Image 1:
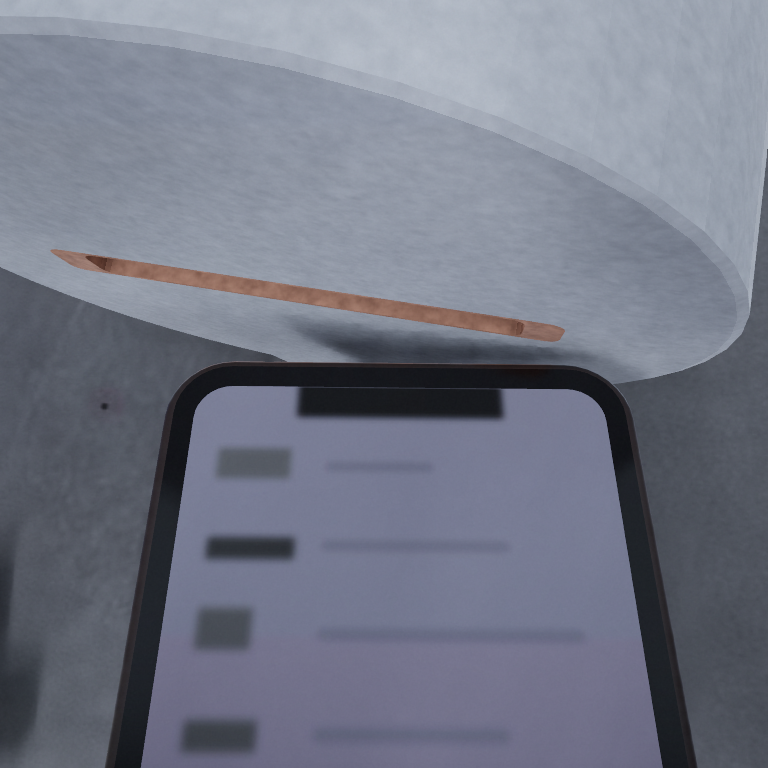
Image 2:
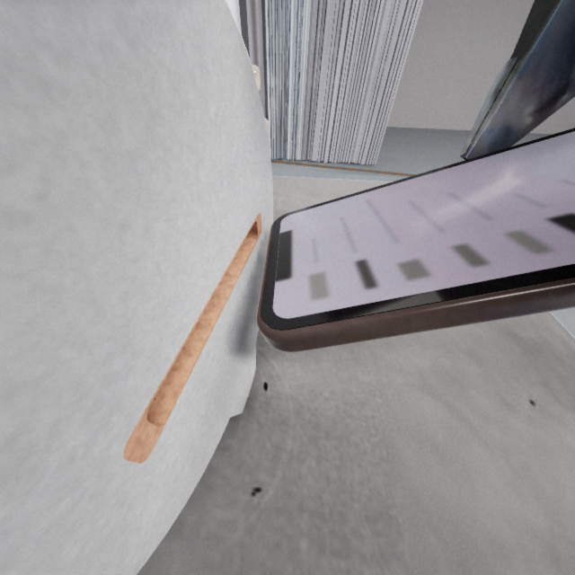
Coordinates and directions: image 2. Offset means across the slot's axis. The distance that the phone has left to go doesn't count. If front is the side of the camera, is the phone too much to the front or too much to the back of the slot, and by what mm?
Too much to the back, 16.7 mm.
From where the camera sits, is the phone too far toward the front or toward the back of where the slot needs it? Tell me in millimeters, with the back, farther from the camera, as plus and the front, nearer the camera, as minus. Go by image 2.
+16.7 mm
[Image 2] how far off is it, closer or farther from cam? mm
farther, 16.7 mm
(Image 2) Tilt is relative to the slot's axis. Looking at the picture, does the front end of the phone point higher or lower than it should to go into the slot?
lower
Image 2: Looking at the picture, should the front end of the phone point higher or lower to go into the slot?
higher
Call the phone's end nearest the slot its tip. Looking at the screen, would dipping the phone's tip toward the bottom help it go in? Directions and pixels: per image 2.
No
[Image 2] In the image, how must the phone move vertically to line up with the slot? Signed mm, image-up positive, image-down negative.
-11.5 mm
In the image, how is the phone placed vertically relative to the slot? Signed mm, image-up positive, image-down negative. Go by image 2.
+11.5 mm
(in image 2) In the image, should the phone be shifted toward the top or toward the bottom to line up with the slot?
Toward the bottom
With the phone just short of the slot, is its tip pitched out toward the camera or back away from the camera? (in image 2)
Back away from the camera
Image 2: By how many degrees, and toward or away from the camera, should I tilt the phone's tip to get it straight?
6 degrees, toward the camera.
